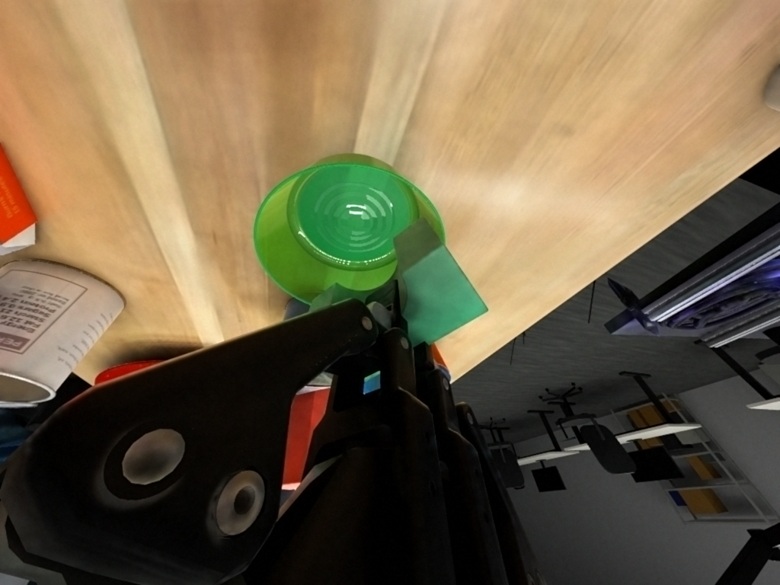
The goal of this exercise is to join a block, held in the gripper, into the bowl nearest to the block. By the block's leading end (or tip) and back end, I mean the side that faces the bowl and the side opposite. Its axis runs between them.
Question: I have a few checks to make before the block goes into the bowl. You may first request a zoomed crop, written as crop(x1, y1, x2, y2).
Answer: crop(170, 0, 580, 410)
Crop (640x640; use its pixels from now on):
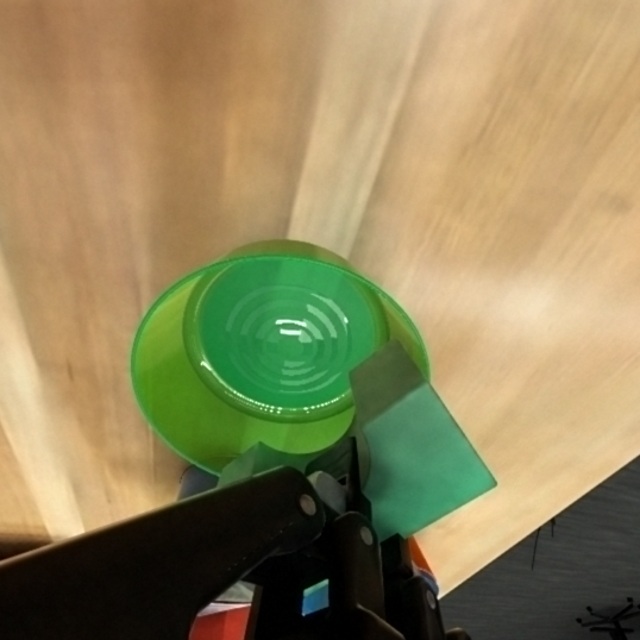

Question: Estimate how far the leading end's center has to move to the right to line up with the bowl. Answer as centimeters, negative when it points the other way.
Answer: -1.80

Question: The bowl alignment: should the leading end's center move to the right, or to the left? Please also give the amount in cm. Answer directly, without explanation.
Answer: 1.80 cm left

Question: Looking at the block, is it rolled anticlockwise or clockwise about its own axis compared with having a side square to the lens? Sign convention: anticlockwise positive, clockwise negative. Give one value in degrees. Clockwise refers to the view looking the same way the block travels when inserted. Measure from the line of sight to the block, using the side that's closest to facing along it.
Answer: 33

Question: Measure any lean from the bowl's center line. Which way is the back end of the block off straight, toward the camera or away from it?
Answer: Toward the camera, by 17°.

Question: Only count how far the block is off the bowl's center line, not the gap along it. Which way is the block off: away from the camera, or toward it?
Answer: toward

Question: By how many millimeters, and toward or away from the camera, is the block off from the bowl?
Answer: 9.5 mm toward the camera.

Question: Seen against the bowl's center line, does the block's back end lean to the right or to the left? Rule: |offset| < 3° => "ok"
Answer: ok

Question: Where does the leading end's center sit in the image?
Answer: [337, 445]

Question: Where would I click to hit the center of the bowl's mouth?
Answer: [288, 405]

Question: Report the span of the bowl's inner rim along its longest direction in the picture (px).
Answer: 293

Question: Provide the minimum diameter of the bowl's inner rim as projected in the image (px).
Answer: 226

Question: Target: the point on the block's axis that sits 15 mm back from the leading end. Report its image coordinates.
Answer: [339, 469]

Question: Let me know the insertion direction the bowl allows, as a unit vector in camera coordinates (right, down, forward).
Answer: [-0.08, -0.76, 0.65]

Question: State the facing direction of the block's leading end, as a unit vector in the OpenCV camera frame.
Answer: [-0.07, -0.54, 0.84]

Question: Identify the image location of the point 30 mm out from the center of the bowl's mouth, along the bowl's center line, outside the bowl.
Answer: [287, 460]

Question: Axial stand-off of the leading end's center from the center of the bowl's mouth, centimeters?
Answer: 3.19 cm

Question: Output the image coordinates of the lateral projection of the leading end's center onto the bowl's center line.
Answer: [287, 464]

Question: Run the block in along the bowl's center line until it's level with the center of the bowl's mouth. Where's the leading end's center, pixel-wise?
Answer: [331, 387]
